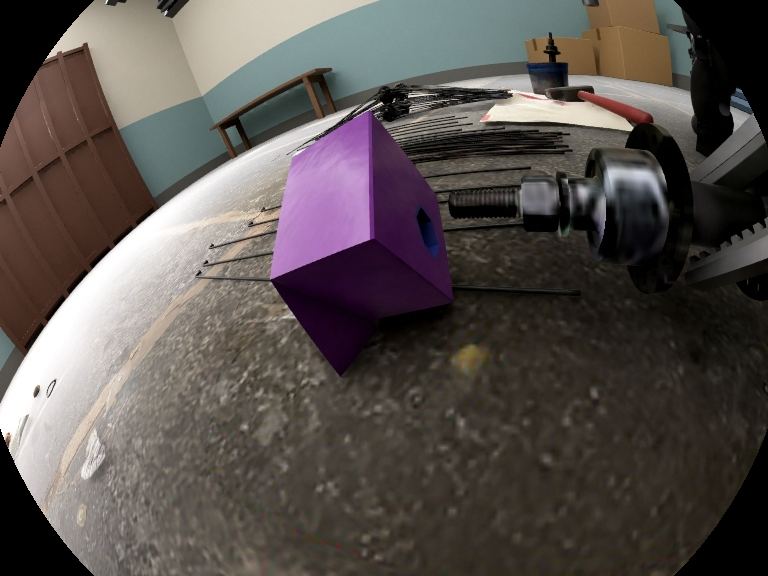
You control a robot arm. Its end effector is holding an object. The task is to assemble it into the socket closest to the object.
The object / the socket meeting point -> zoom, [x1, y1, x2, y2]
[350, 80, 640, 370]
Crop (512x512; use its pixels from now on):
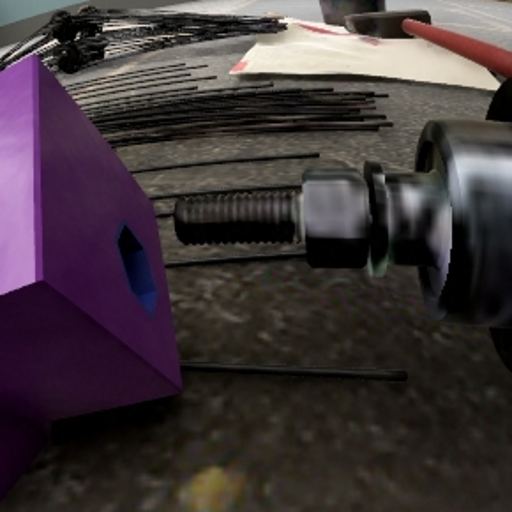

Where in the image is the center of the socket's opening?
[138, 267]

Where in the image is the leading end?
[178, 221]

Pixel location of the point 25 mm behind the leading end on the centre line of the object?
[345, 217]

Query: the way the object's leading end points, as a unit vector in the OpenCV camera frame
[-0.88, -0.04, 0.48]

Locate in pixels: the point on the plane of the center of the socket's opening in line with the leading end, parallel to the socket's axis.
[124, 240]

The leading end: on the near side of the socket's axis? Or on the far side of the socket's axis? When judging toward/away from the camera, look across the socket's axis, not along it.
Near side

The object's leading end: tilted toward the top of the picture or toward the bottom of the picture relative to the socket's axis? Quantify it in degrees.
15 deg up

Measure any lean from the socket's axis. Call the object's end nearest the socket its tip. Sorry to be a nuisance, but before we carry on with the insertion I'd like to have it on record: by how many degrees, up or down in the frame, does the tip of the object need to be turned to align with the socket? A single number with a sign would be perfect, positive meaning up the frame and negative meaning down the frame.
-15°

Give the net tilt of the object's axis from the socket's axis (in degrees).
16
